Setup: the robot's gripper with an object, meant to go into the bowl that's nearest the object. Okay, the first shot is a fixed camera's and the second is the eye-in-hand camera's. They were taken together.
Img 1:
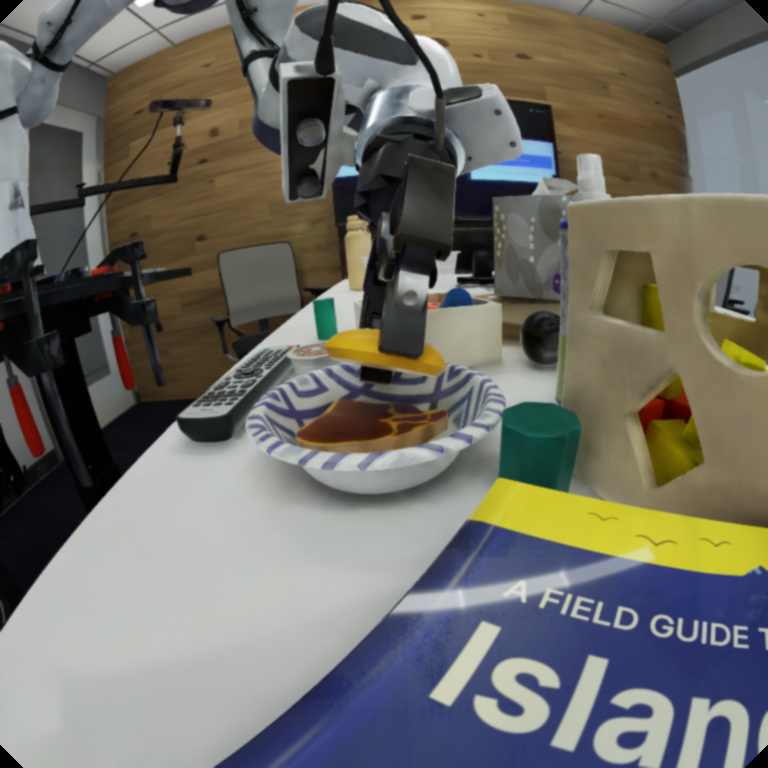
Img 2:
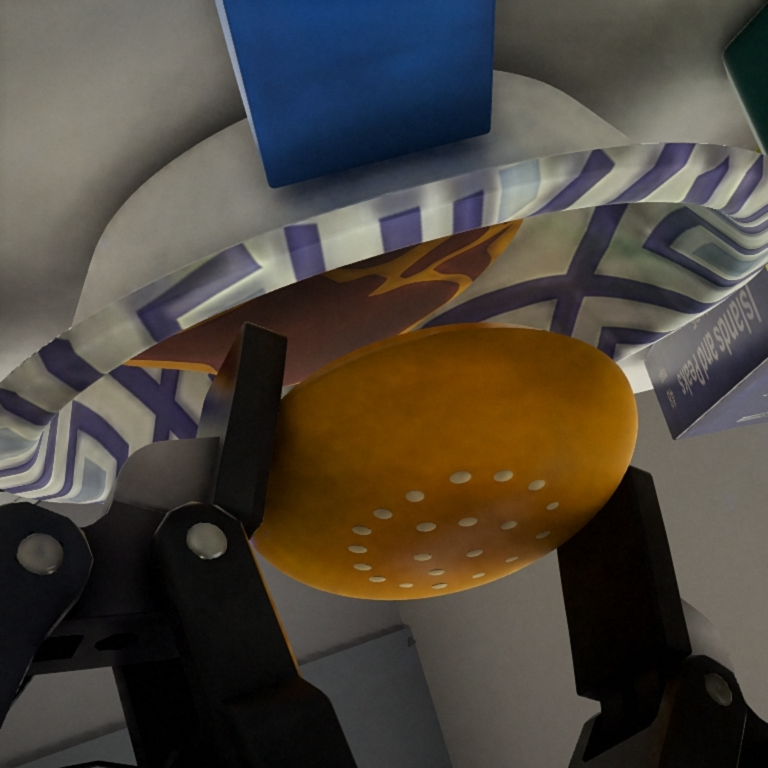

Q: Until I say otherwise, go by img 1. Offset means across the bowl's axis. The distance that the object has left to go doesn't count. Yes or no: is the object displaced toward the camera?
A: No

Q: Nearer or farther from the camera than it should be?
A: farther

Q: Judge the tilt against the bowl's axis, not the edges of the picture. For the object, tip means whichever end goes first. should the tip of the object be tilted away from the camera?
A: yes

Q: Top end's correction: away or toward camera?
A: toward

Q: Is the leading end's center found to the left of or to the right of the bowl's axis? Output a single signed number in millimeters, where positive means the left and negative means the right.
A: -6.8

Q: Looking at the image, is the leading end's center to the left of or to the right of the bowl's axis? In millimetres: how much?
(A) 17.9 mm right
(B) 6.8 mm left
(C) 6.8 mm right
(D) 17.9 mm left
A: C

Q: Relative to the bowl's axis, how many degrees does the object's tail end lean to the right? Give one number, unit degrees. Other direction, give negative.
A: 16

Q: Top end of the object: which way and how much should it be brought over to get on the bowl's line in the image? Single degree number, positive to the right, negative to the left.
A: -16°
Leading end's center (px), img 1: [383, 368]
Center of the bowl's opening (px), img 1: [373, 393]
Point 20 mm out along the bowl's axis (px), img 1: [370, 360]
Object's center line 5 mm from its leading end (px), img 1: [384, 359]
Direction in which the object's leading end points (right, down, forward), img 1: [-0.18, 0.98, 0.01]
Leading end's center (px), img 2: [429, 443]
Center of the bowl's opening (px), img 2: [399, 385]
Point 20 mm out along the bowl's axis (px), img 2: [431, 485]
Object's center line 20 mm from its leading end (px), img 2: [456, 541]
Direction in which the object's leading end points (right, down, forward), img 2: [-0.19, -0.76, 0.62]
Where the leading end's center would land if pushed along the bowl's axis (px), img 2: [406, 373]
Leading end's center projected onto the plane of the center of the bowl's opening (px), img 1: [385, 390]
